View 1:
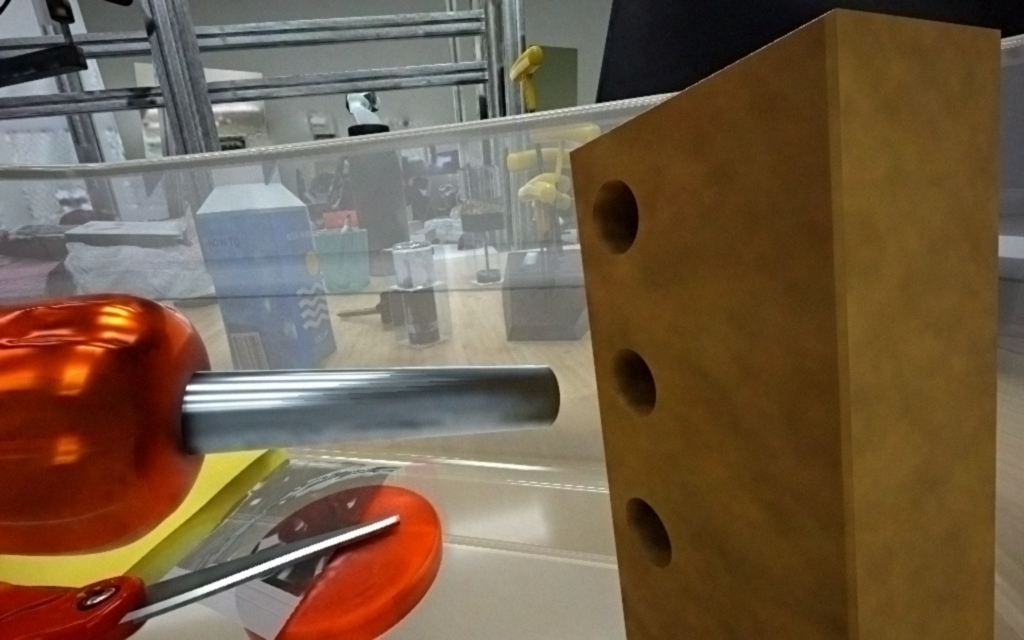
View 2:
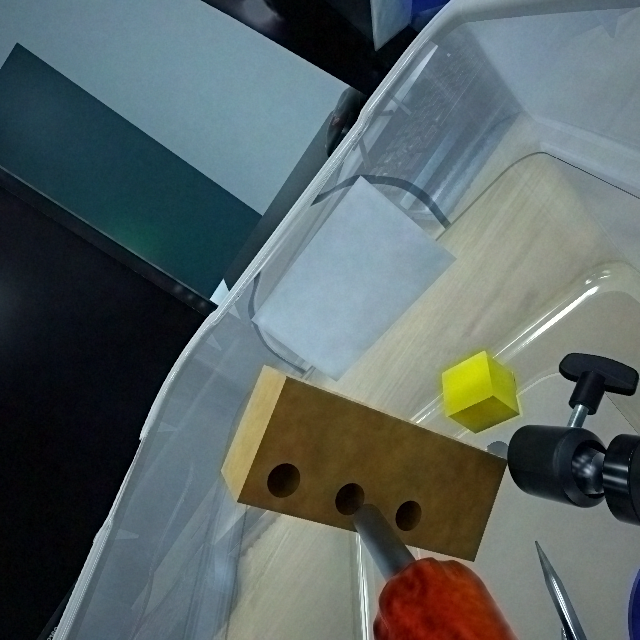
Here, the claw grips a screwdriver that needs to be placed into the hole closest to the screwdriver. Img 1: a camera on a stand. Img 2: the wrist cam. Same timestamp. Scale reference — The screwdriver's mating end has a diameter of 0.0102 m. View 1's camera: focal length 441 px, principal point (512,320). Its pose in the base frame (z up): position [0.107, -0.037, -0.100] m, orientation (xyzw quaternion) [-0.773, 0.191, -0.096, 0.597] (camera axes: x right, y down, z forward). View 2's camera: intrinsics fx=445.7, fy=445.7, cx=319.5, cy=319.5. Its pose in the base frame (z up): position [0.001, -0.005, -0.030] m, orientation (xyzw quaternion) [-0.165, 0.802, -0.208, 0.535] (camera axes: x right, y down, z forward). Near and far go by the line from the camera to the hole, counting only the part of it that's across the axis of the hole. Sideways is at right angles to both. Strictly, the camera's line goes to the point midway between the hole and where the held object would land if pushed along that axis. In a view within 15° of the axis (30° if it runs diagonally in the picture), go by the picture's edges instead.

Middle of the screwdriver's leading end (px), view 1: (547,395)
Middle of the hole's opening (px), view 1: (631,382)
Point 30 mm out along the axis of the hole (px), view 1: (473,428)
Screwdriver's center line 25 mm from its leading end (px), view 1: (389,403)
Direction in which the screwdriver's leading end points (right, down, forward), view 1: [0.93, 0.02, 0.36]
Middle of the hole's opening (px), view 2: (350,499)
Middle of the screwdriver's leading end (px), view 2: (366,517)
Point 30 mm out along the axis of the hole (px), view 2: (390,537)
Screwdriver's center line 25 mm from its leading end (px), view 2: (390,554)
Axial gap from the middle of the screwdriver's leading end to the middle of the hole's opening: 17 mm
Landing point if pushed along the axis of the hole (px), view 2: (345,497)
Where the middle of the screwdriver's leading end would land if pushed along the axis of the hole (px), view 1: (630,372)

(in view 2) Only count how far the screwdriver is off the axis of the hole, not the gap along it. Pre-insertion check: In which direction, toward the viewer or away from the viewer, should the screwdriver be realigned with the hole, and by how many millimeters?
Away from the viewer, 2 mm

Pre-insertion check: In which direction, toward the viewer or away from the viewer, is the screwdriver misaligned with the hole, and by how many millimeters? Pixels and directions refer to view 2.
Toward the viewer, 2 mm

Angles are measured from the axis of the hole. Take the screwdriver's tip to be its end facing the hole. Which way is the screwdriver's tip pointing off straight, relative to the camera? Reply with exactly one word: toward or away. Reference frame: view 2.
away

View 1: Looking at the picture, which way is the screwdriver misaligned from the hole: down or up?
Up

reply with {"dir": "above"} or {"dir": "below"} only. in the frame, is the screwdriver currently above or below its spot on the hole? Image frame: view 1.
{"dir": "above"}

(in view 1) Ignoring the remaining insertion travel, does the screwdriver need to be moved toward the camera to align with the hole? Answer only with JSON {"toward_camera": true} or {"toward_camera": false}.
{"toward_camera": false}

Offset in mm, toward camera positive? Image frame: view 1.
1 mm
